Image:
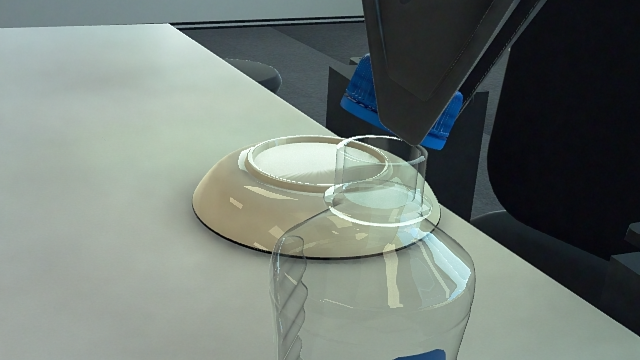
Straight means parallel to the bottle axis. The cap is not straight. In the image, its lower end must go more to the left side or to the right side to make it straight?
right

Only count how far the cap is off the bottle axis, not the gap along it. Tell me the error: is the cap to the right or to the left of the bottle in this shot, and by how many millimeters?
To the right, 1.8 millimeters

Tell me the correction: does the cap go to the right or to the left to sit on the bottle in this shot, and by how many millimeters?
To the left, 1.8 millimeters

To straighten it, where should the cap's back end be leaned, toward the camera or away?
It should be leaned toward the camera.
